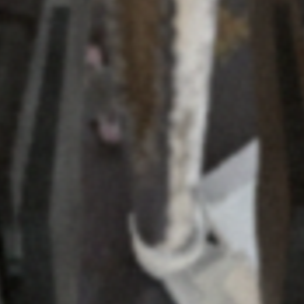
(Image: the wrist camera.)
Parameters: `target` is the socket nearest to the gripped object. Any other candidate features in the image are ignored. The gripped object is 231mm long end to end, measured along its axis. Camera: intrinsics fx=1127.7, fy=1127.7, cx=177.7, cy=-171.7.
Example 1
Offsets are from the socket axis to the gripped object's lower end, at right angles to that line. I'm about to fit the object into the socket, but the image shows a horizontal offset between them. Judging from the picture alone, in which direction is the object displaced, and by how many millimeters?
Left, 1.7 mm.

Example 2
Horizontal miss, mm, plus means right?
-1.7 mm

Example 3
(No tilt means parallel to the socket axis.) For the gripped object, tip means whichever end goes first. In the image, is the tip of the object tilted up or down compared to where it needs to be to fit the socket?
down

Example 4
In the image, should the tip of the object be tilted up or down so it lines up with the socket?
up

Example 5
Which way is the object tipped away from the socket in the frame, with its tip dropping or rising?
dropping
